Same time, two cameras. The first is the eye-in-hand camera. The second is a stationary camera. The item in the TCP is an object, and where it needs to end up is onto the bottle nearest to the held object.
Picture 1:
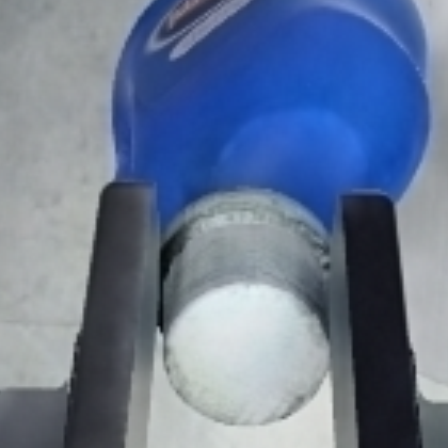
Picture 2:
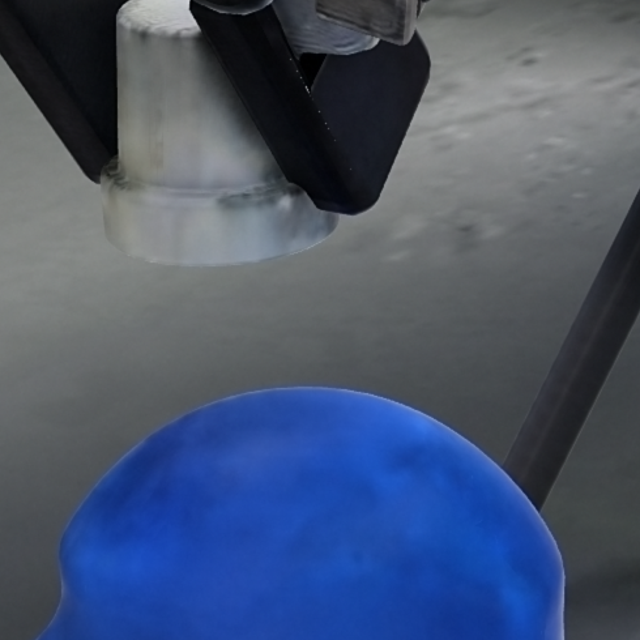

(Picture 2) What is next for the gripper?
Tilt the object's tail end 4 degrees nearer to the camera, pivoting on its leading end. Shift the object 4 mm to the right and 3 mm nearer to the camera. Then push it straight on.
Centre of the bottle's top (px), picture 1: [274, 213]
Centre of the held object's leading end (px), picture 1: [245, 273]
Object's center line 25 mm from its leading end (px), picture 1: [246, 360]
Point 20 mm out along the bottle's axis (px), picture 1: [281, 272]
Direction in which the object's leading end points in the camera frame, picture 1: [0.00, -0.18, 0.98]
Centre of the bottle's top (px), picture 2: [275, 407]
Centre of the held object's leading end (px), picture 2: [222, 227]
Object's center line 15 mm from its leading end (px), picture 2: [213, 94]
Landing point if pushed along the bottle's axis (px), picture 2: [238, 399]
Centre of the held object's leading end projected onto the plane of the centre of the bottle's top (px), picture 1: [241, 211]
